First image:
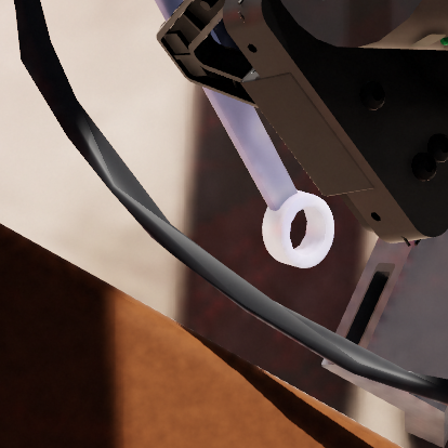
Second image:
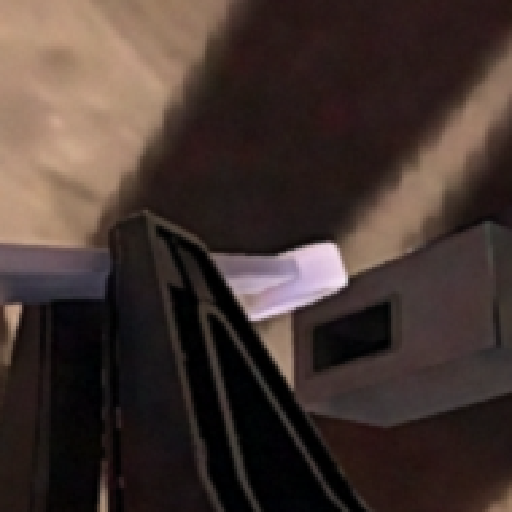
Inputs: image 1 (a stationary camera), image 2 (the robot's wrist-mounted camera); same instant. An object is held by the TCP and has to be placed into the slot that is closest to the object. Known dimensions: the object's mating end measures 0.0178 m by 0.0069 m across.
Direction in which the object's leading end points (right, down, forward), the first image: [0.40, 0.76, 0.51]
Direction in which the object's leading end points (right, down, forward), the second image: [0.38, 0.14, 0.91]
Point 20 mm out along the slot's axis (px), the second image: (264, 314)
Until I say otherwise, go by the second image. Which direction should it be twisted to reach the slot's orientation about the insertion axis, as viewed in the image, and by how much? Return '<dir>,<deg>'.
clockwise,7.9
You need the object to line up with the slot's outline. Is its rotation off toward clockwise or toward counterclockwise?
It's off toward counterclockwise.
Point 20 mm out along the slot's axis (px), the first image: (296, 269)
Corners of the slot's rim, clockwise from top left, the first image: (375, 271), (391, 270), (358, 345), (342, 345)
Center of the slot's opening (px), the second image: (350, 337)
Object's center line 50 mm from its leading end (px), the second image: (173, 285)
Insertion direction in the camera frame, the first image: [0.81, 0.47, 0.36]
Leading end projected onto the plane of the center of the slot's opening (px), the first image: (366, 286)
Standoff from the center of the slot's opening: 15 mm
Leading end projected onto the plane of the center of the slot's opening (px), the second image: (372, 300)
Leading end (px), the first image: (314, 257)
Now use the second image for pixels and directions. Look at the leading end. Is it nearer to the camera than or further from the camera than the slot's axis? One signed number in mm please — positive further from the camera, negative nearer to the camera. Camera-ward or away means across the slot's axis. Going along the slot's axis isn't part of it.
-3
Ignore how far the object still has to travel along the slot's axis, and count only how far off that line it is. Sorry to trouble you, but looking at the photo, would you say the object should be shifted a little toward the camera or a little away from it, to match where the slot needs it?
away
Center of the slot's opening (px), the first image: (366, 308)
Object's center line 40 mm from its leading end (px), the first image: (243, 126)
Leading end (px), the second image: (309, 281)
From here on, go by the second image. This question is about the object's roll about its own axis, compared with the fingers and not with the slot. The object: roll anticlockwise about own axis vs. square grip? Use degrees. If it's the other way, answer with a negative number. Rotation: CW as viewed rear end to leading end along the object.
-1.3
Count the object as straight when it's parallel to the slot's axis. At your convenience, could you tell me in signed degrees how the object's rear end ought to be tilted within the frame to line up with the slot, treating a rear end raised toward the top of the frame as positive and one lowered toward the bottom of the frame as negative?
+7.0°
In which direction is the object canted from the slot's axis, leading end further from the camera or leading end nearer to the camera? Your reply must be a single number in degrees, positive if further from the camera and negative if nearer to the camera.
30.1
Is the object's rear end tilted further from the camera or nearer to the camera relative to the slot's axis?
Nearer
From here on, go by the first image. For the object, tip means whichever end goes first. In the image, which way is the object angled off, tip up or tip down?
Tip down
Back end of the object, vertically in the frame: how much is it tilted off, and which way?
27.1°, up
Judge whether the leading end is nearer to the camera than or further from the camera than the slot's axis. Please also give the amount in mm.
Further, 6 mm
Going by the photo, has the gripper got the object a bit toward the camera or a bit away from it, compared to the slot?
A bit away from the camera, 6 mm.
